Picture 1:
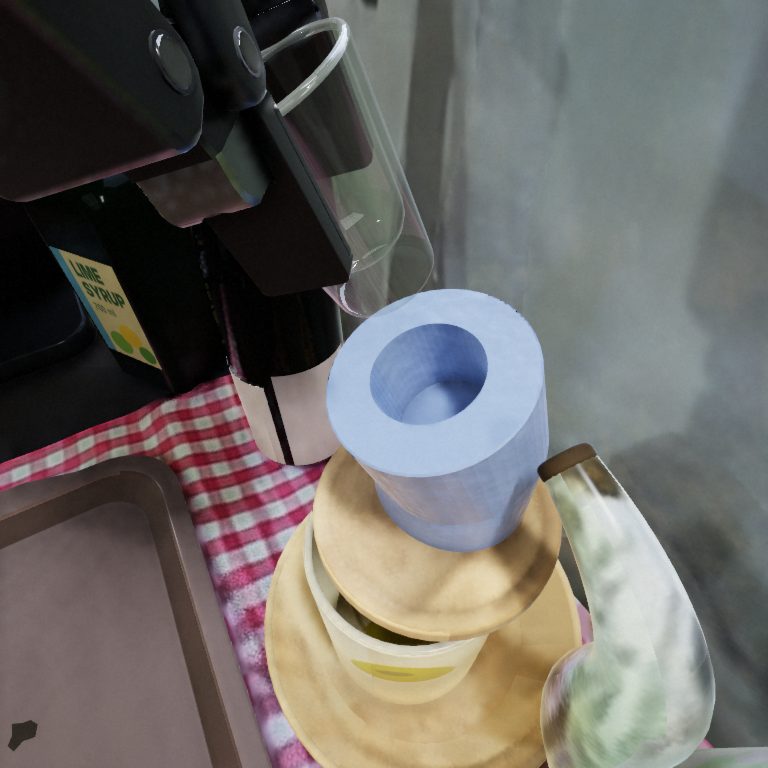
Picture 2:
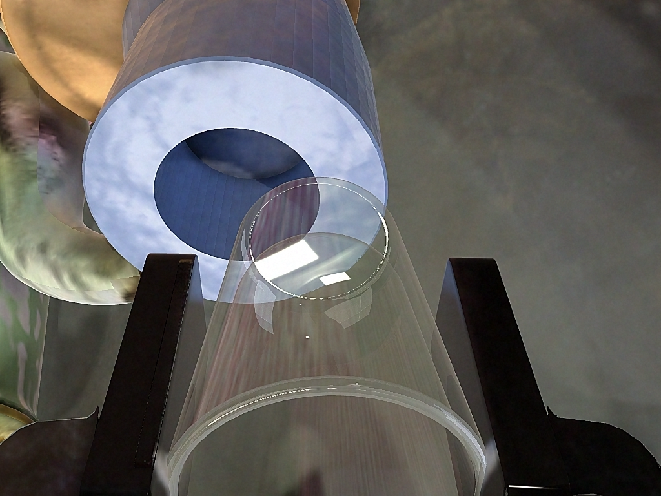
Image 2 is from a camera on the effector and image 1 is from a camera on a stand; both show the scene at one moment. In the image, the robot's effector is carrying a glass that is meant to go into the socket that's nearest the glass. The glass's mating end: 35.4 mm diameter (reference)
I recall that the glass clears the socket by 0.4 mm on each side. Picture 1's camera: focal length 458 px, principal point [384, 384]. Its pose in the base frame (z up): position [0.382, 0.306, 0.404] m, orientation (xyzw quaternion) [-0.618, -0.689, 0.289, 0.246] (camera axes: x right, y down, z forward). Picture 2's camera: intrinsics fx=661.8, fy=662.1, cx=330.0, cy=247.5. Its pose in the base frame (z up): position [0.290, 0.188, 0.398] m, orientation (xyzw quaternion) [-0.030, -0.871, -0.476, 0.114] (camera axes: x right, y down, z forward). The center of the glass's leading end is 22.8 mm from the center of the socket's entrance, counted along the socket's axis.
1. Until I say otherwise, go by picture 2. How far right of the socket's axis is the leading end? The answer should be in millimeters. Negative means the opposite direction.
16.9

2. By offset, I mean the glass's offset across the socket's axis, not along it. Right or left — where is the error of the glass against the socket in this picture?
Right

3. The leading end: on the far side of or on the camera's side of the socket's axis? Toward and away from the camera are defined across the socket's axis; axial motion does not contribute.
camera's side

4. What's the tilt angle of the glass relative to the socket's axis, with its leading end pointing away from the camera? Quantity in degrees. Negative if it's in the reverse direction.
8

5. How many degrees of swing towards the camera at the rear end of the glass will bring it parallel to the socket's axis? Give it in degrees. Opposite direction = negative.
-8

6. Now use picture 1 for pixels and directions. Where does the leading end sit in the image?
[386, 278]

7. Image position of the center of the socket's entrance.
[426, 370]

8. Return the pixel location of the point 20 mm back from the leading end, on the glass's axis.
[351, 224]

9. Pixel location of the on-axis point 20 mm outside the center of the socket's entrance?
[408, 329]

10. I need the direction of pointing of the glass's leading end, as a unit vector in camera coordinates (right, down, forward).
[0.44, 0.51, 0.73]

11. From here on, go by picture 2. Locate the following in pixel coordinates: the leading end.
[318, 244]

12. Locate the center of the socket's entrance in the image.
[237, 199]

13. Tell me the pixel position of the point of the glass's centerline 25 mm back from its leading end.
[321, 330]

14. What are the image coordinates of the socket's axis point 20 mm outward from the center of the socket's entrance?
[228, 260]

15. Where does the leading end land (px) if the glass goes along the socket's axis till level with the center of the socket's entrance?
[317, 175]

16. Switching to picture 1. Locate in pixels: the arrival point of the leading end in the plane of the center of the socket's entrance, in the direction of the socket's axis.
[408, 328]
